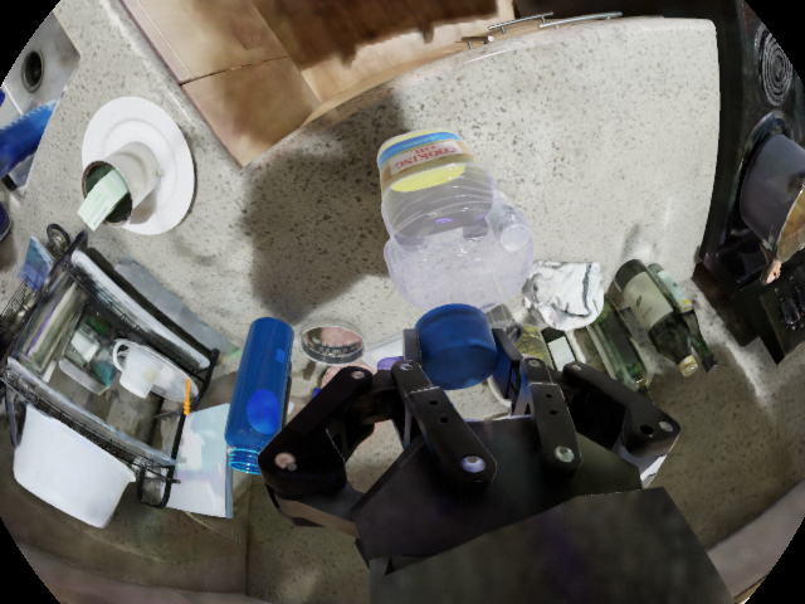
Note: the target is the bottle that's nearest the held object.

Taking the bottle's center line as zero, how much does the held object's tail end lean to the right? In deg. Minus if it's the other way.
-1
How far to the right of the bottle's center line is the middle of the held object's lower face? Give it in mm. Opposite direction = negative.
-19.7
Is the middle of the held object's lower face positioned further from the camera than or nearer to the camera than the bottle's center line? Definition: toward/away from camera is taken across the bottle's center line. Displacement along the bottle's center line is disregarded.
Nearer
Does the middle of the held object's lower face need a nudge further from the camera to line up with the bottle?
Yes
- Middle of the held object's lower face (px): [450, 329]
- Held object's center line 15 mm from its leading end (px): [455, 351]
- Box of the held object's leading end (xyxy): [412, 302, 487, 351]
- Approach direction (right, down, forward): [-0.07, -0.72, 0.69]
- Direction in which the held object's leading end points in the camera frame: [-0.05, -0.71, 0.70]
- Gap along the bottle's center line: 7.0 mm
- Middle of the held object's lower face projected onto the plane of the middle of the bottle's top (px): [448, 319]
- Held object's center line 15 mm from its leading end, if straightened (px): [455, 351]
